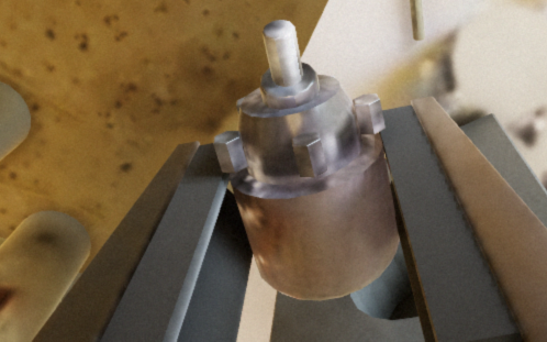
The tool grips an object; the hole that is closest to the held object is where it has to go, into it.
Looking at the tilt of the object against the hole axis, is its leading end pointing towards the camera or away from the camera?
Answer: away
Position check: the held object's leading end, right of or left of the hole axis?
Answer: left
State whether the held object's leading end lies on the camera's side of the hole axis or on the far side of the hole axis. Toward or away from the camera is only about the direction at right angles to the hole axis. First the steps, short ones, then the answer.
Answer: Leading end at (330, 254), hole at (418, 261)
Gap along the axis ≈ 17.8 mm
Pushed straight in, it lands at (367, 318)
Its miss has a component of 24.6 px towards the camera
Scale that way ≈ 2.82 px/mm
Offset = 24.6 / 2.82 = 8.7 mm
Answer: camera's side
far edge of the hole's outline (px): (395, 227)
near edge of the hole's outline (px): (446, 304)
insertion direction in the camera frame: [0.43, 0.83, 0.34]
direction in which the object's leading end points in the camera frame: [0.19, 0.89, 0.42]
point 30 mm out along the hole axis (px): (362, 153)
